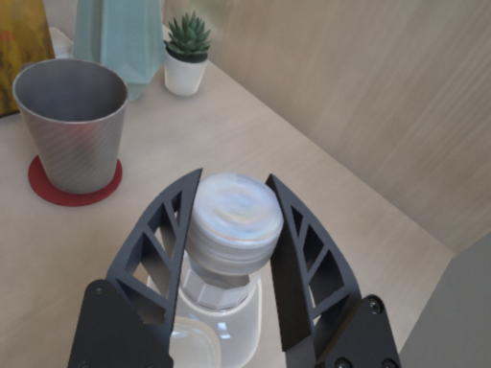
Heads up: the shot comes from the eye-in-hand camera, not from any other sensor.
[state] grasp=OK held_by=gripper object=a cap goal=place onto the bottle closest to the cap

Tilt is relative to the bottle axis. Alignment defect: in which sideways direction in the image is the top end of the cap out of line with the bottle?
Left
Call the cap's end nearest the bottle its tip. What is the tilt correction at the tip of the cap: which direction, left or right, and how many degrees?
Left, 2.3°
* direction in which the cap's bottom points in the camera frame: [-0.25, 0.71, 0.65]
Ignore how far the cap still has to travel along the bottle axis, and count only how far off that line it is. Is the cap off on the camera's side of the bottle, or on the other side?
the other side
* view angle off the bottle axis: 32.3°
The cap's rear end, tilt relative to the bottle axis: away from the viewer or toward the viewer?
away
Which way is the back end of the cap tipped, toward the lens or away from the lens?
Away from the lens
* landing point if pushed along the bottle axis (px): [225, 239]
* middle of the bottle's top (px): [225, 253]
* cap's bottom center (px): [227, 235]
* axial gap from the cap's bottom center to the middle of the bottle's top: 3 mm
